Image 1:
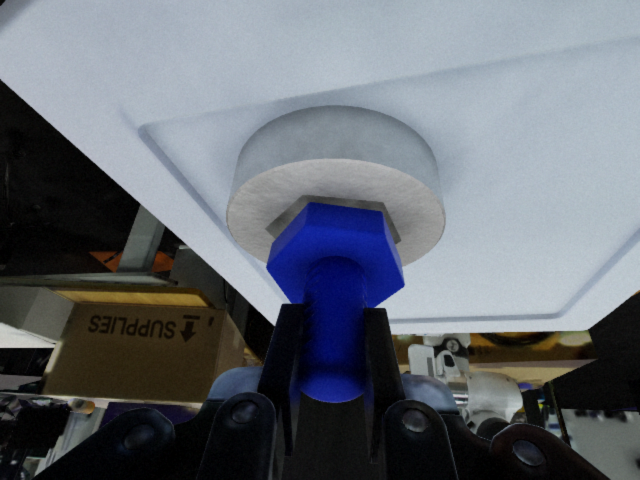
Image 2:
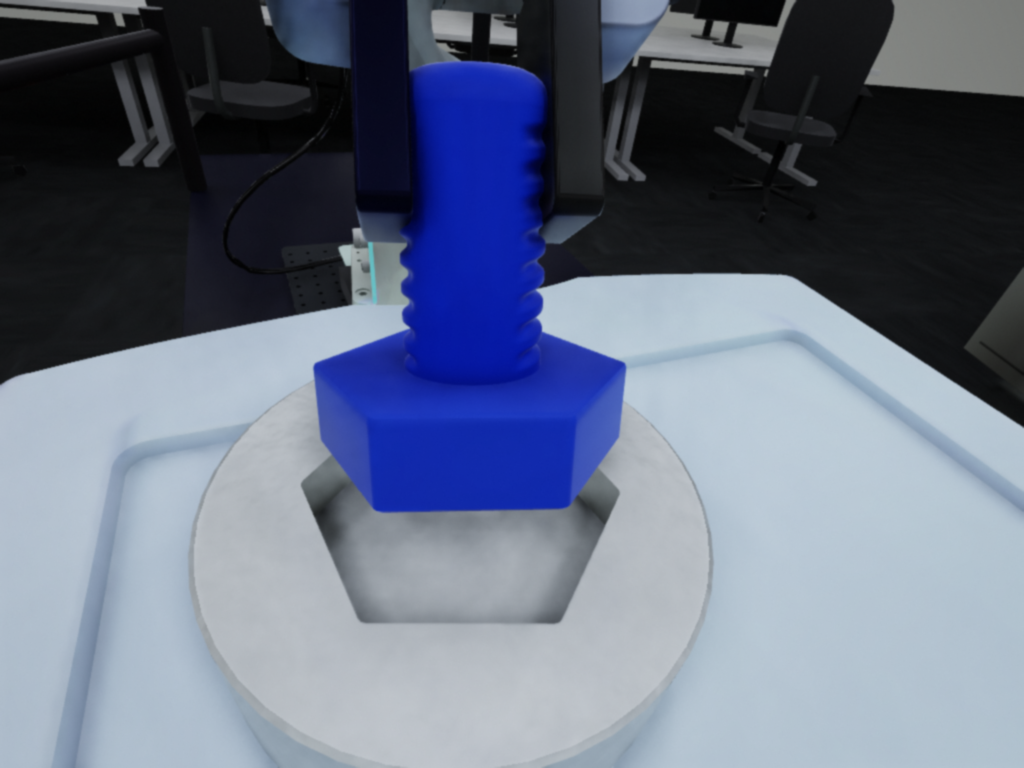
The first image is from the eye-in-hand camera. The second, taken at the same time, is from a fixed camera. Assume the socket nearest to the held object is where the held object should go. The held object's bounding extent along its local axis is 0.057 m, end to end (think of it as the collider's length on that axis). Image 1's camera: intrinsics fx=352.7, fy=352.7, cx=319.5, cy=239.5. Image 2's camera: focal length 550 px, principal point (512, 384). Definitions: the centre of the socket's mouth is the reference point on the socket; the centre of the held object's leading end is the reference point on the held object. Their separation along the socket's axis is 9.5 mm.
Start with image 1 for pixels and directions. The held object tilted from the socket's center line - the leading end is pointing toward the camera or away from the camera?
Away
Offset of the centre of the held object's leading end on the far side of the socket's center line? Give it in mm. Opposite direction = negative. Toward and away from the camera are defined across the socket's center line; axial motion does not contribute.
-3
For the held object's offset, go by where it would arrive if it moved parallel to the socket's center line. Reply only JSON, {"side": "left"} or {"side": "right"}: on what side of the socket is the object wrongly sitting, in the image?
{"side": "right"}
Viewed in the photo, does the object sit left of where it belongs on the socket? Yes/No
No
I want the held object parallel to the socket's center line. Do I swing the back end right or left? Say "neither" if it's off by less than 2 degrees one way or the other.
neither
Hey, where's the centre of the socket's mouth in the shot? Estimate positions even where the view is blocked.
(334, 235)
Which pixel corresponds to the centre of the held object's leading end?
(336, 251)
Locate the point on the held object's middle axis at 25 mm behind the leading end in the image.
(334, 300)
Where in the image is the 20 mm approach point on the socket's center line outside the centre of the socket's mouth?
(332, 278)
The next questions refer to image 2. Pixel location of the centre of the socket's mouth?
(464, 487)
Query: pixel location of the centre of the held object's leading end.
(472, 439)
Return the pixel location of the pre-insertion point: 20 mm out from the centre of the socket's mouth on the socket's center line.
(470, 404)
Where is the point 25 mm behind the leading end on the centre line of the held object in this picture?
(472, 297)
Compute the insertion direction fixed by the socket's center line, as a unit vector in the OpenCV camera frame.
[-0.10, 0.78, 0.62]
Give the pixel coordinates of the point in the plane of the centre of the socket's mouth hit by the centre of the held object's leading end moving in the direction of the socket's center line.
(470, 475)
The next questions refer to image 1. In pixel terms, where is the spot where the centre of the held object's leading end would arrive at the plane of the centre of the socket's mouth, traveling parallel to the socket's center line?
(337, 231)
